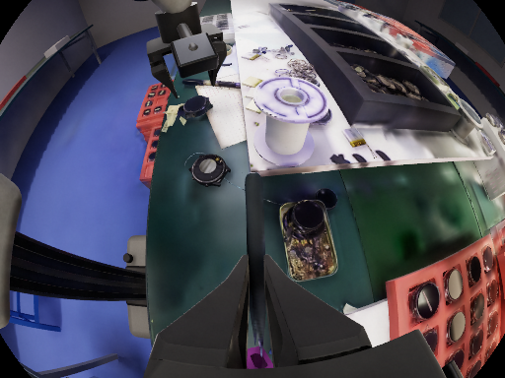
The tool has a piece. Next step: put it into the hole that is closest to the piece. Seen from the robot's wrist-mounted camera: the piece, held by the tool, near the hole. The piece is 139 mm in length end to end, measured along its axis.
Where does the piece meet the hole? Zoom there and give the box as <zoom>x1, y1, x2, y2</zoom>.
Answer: <zoom>200, 270, 300, 370</zoom>
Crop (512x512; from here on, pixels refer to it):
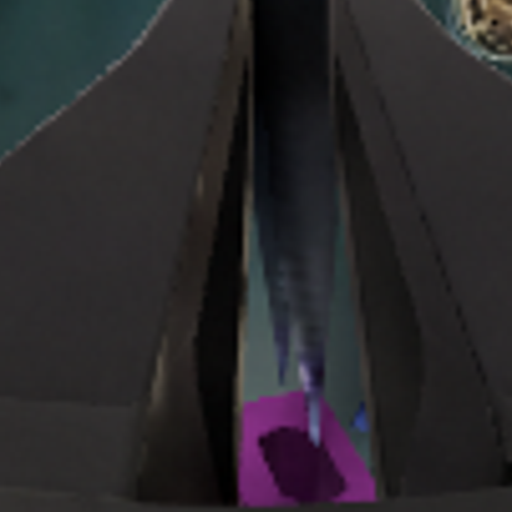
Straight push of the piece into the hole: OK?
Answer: Not yet. Swing the piece's back end 8° away from the camera, pivoting on its leading end. Move the piece 9.9 mm towards the camera. Then slide it straight in.
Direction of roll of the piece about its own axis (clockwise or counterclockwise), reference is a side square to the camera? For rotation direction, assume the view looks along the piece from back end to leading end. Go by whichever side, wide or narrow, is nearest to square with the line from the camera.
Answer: Counterclockwise
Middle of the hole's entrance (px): [300, 464]
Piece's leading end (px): [298, 412]
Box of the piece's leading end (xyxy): [278, 382, 319, 444]
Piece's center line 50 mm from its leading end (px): [293, 206]
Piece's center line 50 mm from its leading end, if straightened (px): [297, 176]
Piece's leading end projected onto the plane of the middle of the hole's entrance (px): [298, 420]
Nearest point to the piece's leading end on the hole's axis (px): [300, 456]
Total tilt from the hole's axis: 8°
